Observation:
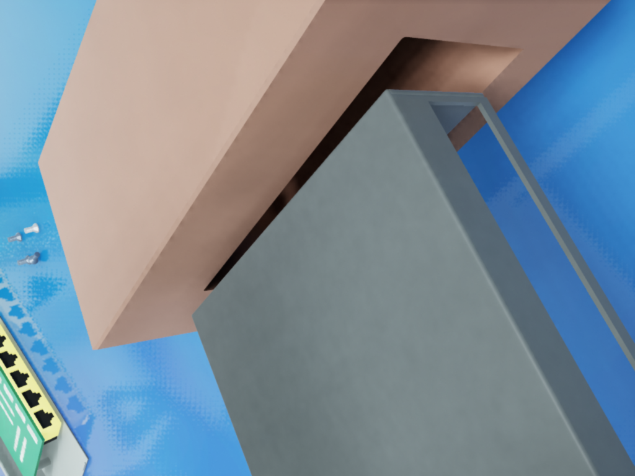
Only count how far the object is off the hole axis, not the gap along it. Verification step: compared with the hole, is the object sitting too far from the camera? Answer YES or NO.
NO

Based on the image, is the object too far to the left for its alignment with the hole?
Yes

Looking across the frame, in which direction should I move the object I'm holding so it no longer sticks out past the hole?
To the right.

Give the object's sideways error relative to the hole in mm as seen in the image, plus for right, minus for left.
-6.5 mm
